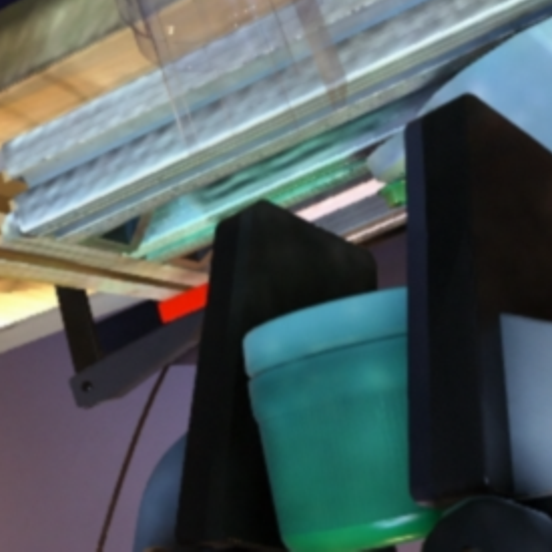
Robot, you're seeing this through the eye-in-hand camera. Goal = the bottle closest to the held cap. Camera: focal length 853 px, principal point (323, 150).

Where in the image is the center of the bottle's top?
(266, 118)
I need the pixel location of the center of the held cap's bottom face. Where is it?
(365, 314)
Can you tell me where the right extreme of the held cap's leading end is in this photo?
(487, 288)
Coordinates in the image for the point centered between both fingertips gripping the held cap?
(385, 188)
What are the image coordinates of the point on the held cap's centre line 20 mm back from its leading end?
(410, 522)
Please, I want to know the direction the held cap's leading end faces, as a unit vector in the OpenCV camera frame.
[-0.20, -0.92, 0.34]
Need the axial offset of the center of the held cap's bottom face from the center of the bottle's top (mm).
25.0 mm
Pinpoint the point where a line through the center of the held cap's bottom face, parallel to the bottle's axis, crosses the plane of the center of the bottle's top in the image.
(289, 103)
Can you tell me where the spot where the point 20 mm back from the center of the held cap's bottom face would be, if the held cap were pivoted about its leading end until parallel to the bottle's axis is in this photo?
(437, 514)
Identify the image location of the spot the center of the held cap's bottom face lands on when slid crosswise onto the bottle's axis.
(338, 327)
